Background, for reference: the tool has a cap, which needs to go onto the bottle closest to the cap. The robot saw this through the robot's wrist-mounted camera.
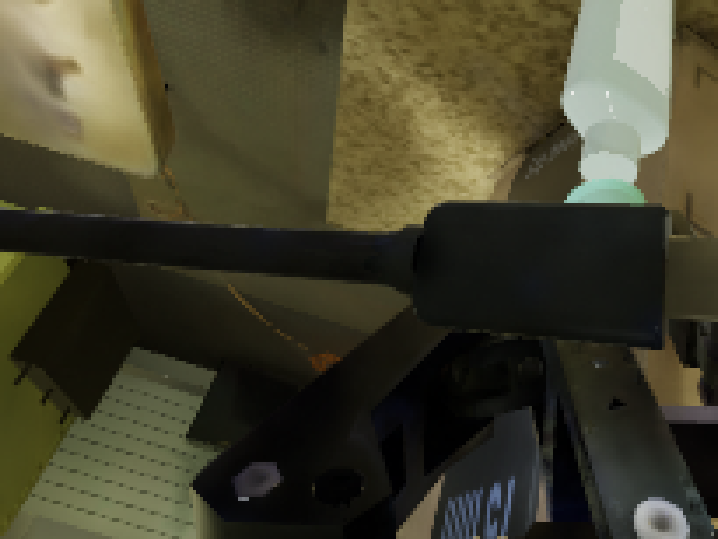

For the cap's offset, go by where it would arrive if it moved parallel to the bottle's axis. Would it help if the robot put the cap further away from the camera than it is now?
Yes
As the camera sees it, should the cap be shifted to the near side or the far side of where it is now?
the far side
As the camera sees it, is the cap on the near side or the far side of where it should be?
the near side
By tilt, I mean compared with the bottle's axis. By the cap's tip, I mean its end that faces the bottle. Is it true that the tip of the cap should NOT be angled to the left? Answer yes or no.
yes
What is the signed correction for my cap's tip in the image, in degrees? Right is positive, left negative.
13°
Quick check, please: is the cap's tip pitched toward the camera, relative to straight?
No
